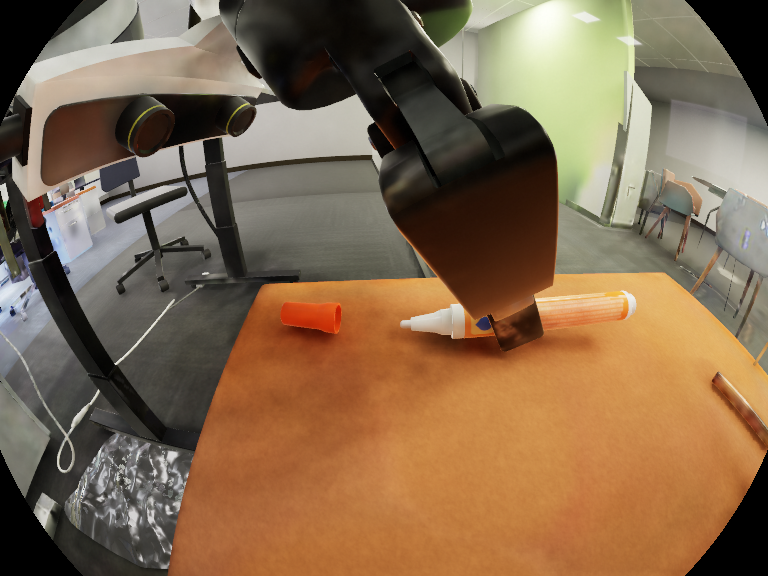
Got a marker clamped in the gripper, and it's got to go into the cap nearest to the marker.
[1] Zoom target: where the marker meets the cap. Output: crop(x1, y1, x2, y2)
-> crop(320, 200, 510, 390)
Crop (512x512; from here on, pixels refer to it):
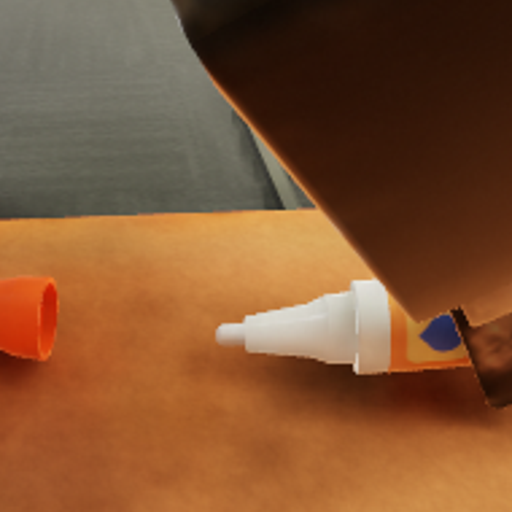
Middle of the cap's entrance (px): [48, 318]
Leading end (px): [216, 335]
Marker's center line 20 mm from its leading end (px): [332, 329]
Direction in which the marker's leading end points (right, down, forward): [-0.99, 0.06, 0.13]
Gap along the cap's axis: 0.0295 m
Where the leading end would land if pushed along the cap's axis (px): [50, 322]
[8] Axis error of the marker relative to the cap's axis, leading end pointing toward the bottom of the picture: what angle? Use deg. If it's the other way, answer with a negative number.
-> 7
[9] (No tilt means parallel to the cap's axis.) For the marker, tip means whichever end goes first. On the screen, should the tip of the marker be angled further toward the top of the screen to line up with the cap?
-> Yes
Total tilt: 8 degrees
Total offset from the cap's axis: 0.0018 m
